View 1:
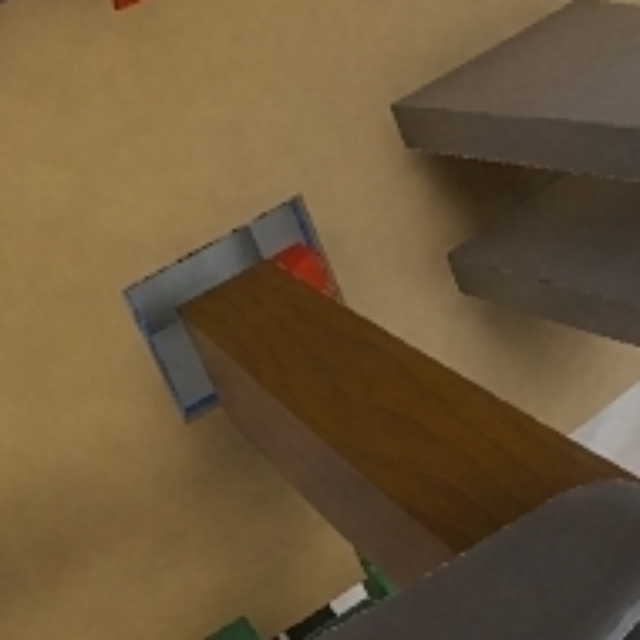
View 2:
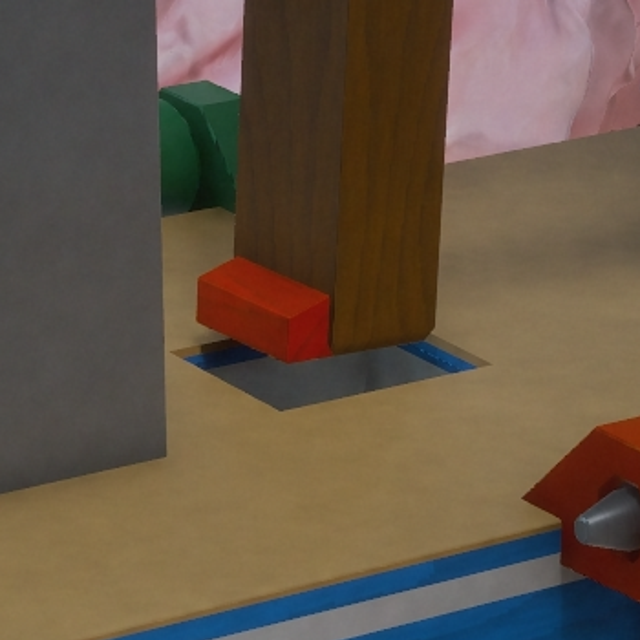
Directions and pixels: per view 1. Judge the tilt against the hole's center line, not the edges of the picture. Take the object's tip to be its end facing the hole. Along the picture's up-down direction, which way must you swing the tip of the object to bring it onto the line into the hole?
Downward
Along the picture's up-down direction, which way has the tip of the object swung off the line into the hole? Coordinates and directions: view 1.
Upward
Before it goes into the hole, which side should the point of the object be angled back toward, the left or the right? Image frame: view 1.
It should be angled back toward the left.
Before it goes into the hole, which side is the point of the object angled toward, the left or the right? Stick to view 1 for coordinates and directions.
It's angled toward the right.
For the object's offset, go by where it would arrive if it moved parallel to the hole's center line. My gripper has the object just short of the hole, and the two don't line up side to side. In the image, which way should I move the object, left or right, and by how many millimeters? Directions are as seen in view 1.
Left, 2.0 mm
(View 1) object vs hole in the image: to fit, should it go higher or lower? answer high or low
high
